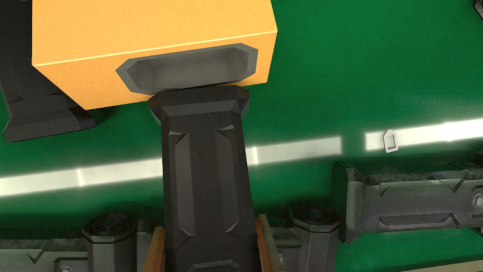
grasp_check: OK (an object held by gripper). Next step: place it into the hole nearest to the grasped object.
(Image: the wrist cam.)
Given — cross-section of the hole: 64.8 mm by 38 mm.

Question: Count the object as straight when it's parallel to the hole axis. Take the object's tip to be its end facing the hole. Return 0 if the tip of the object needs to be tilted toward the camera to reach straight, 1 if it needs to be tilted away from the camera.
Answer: 0

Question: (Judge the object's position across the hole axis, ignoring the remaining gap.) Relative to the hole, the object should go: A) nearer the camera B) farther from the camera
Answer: A

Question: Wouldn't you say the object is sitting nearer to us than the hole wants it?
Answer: No

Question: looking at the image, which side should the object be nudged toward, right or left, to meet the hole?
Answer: left

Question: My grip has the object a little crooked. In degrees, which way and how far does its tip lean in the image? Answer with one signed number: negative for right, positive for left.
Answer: -3°

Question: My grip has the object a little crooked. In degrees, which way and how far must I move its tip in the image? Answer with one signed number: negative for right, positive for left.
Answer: 3°

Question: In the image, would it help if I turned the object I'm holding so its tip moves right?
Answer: No
